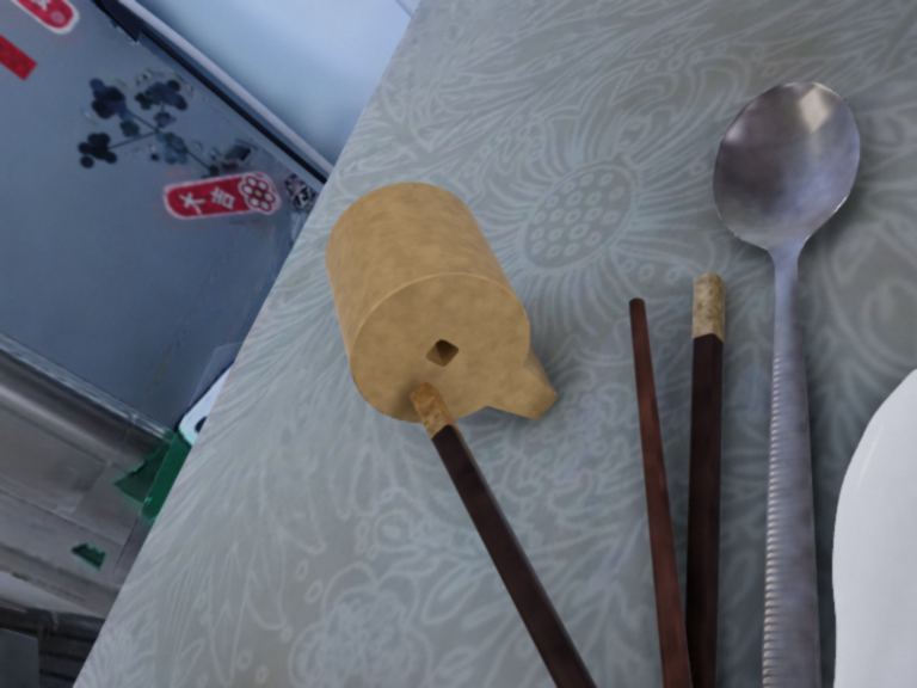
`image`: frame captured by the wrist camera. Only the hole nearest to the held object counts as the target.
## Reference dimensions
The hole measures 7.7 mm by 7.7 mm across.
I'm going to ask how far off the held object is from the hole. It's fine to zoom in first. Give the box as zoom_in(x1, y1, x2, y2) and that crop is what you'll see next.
zoom_in(330, 320, 520, 510)
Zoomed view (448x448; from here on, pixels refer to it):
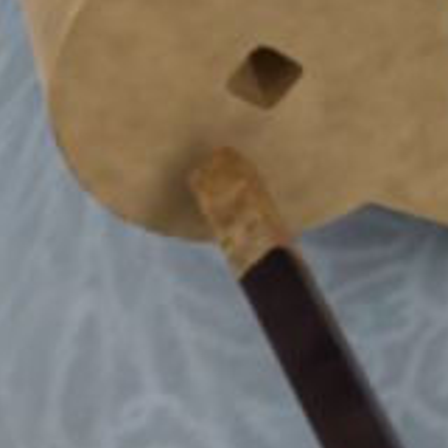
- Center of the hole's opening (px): (264, 78)
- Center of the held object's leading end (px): (220, 172)
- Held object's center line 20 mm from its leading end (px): (270, 267)
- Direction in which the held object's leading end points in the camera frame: [-0.31, -0.49, 0.82]
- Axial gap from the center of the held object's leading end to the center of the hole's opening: 6.5 mm
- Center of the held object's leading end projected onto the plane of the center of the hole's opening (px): (209, 139)
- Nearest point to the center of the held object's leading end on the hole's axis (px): (277, 110)

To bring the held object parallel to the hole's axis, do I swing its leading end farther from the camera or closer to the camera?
Closer

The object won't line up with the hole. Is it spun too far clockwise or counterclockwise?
It's spun 12° too far clockwise.

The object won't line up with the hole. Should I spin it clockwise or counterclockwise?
Spin it 12° counterclockwise.

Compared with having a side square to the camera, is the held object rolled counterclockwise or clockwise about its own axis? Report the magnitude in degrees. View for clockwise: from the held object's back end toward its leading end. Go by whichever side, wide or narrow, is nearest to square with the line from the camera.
18° counterclockwise

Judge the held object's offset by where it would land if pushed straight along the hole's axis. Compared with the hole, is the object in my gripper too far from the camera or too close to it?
It's too far from the camera.

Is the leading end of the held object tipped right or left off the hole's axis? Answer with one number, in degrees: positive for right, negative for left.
-5
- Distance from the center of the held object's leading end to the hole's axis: 10.6 mm
